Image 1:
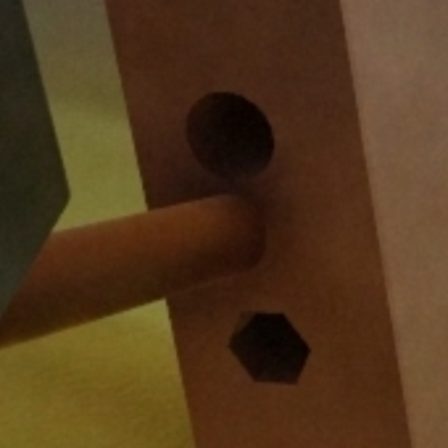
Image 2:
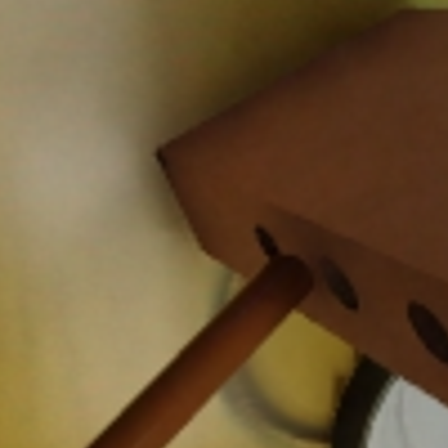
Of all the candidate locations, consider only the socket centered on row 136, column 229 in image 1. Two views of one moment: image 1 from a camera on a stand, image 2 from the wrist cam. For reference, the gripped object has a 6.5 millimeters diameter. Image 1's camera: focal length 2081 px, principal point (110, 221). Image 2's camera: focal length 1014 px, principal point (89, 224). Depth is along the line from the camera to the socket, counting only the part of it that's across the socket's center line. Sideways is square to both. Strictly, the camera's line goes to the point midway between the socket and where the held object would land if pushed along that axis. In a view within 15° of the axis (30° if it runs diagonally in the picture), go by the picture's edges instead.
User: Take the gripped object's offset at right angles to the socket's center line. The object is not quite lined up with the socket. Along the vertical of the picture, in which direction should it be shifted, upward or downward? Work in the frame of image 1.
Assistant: Upward
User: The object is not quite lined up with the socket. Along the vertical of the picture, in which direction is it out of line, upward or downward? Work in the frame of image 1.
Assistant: Downward
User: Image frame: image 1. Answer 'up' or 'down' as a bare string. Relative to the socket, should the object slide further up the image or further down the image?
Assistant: up
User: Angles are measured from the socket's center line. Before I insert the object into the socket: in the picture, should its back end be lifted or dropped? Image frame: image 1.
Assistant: Dropped
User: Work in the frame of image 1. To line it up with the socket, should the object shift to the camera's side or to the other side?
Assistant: the camera's side
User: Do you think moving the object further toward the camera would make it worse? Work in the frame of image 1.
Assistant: No
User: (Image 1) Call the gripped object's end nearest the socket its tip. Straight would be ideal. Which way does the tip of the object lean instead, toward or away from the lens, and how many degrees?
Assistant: Away from the lens, 16°
